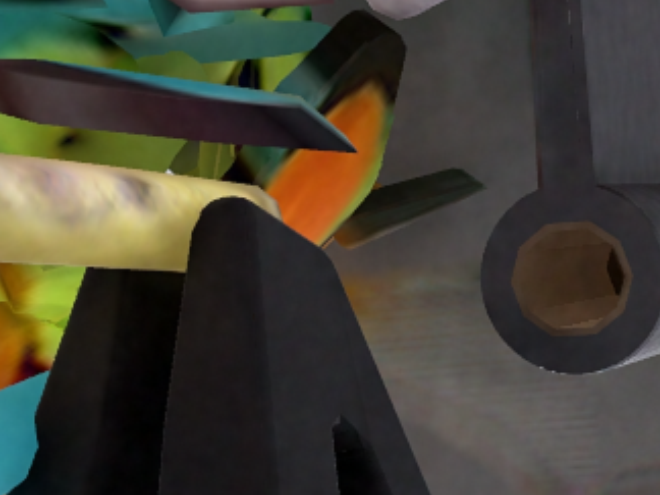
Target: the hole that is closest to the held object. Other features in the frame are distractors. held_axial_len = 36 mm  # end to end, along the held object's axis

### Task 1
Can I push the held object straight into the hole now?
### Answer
No. Swing the held object's tail end 5 degrees down in the image and 7 degrees closer to the camera, pivoting on its leading end. Move the held object 5.5 mm down in the image and 17.7 mm closer to the camera. Then push it straight in.
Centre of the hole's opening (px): (570, 279)
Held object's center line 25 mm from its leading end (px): (15, 211)
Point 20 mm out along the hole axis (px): (469, 295)
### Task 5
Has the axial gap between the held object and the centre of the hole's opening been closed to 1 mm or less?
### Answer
No
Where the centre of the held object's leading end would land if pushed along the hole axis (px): (339, 227)
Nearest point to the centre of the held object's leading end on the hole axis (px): (509, 288)
